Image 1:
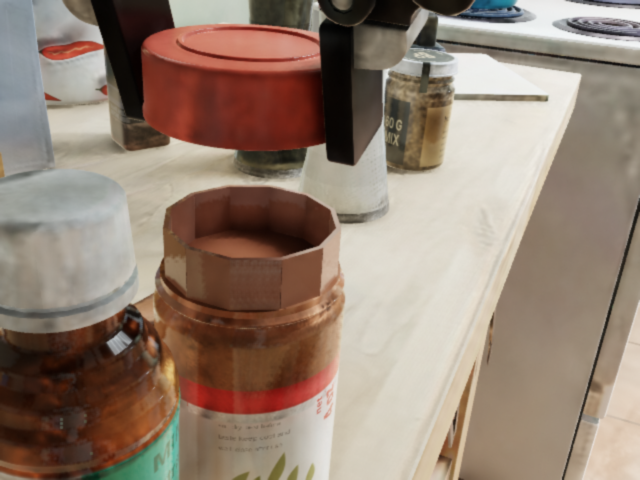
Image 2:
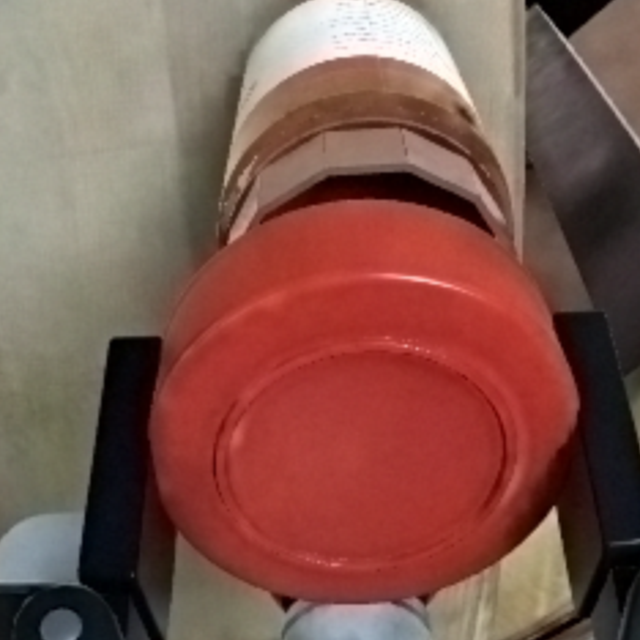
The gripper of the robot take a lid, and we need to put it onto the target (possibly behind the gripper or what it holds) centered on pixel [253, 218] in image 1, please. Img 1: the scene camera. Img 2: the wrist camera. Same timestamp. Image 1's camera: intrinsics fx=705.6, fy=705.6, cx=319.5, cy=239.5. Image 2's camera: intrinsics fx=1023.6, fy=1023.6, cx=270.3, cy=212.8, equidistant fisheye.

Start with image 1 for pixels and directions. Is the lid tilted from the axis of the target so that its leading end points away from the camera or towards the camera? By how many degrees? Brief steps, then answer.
Leading end at (250, 114)
10 mm back along its center line: (251, 77)
If it were straight, that would be at (251, 77)
The difference has a component of 0.1 px towards the camera
At about 0.97 px/mm, that's 0.1 / 0.97 = 0.1 mm
Its rear end leans asin(0.1 / 10) = 1° that way, so its leading end points away from the camera
Answer: 1° away

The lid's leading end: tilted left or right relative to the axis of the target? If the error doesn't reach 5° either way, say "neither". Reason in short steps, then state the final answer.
Leading end at (250, 114)
10 mm back along its center line: (251, 77)
If it were straight, that would be at (251, 77)
The difference has a component of 0.3 px right
At about 3.86 px/mm, that's 0.3 / 3.86 = 0.1 mm
Its rear end leans asin(0.1 / 10) = 1° that way, so its leading end points left
Answer: neither

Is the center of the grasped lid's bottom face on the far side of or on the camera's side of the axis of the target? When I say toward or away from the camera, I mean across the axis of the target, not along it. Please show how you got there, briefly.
Image 1: leading end at (250, 114), target at (253, 218)
Image 2: leading end at (358, 377), target at (373, 298)
Let g be the gap along the axis, d the offset away from image 1's camera, and s the offset to the right in image 1
s ≈ -1.1 mm
In image 1 it looks 27.6 mm out along the axis: 0.9 g + 0.43 d = 27.6
In image 2 it looks 10.8 mm out along the axis: 0.52 g - 0.78 d - 0.35 s = 10.8
Solving: g = 28.1 mm, d = 5.4 mm
Answer: Far side

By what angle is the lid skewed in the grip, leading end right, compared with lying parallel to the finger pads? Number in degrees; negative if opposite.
-1

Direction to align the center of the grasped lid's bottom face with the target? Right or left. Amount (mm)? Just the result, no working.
1.1 mm right

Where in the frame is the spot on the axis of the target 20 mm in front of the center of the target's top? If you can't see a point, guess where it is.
(254, 150)

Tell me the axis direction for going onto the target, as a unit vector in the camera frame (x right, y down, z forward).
[-0.06, 0.89, 0.45]

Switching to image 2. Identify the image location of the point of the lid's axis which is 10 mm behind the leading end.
(362, 422)

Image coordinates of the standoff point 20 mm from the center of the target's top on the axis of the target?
(380, 368)

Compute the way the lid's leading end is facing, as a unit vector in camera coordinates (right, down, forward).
[0.02, -0.45, 0.89]

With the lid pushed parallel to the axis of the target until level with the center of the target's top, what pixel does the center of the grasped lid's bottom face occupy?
(351, 277)

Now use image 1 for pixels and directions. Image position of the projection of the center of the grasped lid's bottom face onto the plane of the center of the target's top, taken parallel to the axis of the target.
(249, 210)

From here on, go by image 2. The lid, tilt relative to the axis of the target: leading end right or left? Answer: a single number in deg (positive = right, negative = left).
-1
